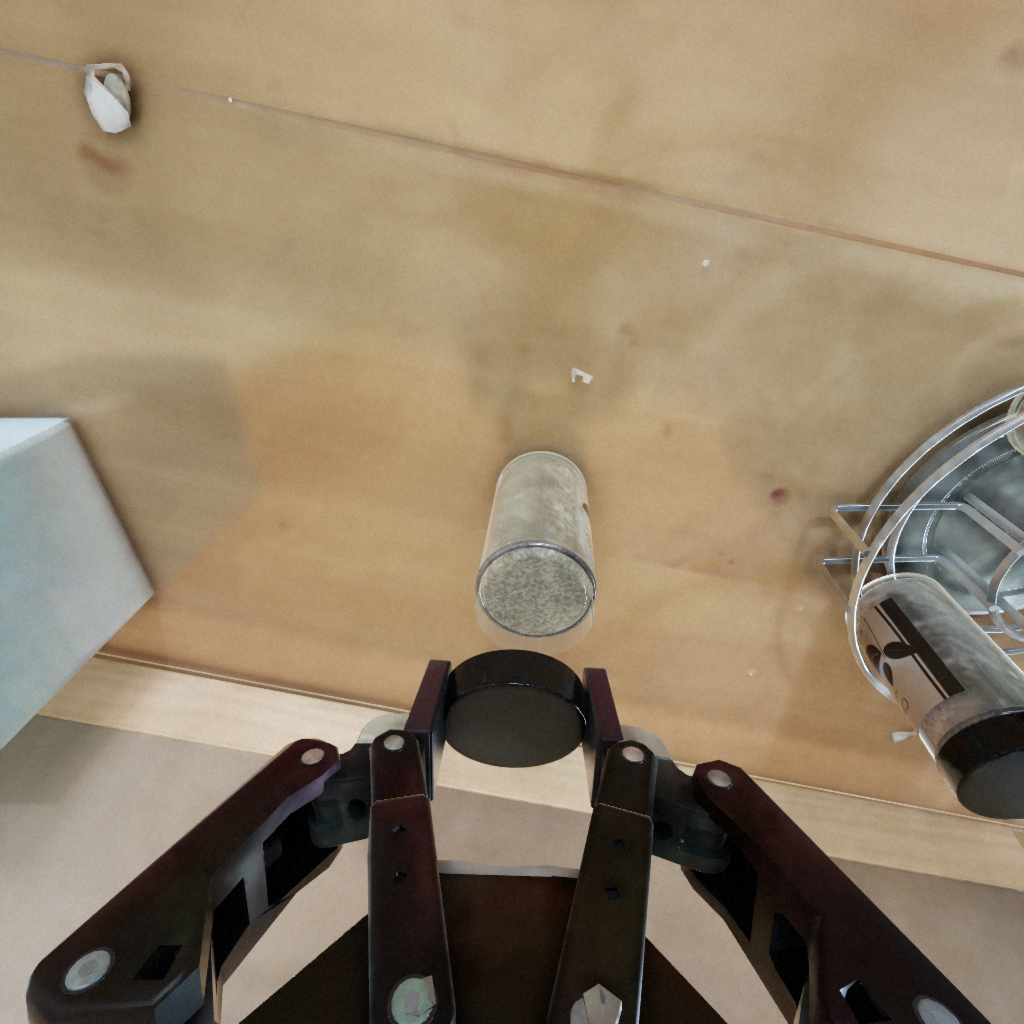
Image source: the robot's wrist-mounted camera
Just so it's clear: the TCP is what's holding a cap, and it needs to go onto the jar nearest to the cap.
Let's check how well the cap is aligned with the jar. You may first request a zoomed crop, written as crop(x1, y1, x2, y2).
crop(380, 530, 660, 810)
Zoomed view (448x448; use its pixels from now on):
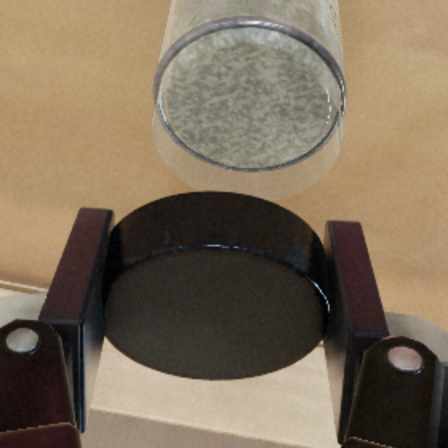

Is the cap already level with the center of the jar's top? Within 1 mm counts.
No

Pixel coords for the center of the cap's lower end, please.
(214, 263)

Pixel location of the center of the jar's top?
(246, 134)

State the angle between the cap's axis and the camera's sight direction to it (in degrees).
55 degrees

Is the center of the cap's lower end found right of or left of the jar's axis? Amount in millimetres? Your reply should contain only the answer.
Left, 4.6 mm

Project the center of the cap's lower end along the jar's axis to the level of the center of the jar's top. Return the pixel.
(221, 188)

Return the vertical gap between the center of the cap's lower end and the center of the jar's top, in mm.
20.4 mm

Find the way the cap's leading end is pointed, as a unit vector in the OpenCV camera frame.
[0.03, -0.59, 0.81]

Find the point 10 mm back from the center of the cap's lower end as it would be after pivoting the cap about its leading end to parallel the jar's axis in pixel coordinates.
(210, 306)

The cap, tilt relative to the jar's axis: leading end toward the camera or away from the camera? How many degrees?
Toward, 5 degrees

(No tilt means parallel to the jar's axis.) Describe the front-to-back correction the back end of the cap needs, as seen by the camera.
Leaning toward the camera

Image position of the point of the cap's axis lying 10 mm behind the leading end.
(212, 308)

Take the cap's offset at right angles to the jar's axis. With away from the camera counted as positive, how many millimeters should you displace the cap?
-16.1 mm

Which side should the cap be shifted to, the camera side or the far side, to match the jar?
The camera side, 16.1 mm.

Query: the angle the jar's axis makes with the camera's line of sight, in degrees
42 degrees

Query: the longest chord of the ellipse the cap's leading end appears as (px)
223 px

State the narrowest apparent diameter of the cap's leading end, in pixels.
136 px

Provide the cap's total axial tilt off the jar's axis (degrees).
6 degrees
